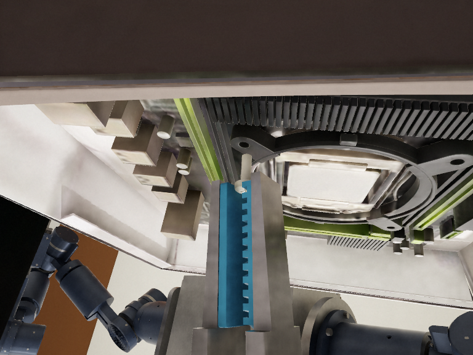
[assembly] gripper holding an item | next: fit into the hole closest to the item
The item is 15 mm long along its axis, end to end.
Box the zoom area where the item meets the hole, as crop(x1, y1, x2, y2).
crop(200, 110, 300, 210)
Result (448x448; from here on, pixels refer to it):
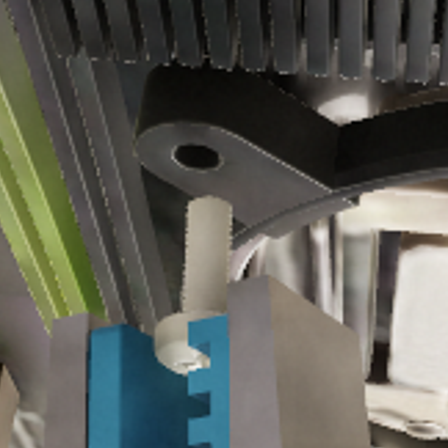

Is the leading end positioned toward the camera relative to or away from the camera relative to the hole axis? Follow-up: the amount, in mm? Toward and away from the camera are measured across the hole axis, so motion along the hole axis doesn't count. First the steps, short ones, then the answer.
Leading end at [209, 203], hole at [196, 158]
Gap along the axis ≈ 5.5 mm
Pushed straight in, it lands at [218, 150]
Its miss has a component of 11.2 px toward the camera
Scale that way ≈ 5.71 px/mm
Offset = 11.2 / 5.71 = 2.0 mm
Answer: 2.0 mm toward

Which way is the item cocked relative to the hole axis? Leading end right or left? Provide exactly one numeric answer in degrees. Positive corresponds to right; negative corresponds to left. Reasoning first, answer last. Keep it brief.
Leading end at [209, 203]
10 mm back along its center line: [205, 307]
If it were straight, that would be at [192, 305]
The difference has a component of 13.1 px right
At about 11.85 px/mm, that's 13.1 / 11.85 = 1.1 mm
Its rear end leans asin(1.1 / 10) = 6° that way, so its leading end points left
Answer: -6
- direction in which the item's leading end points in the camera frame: [0.05, -0.91, 0.42]
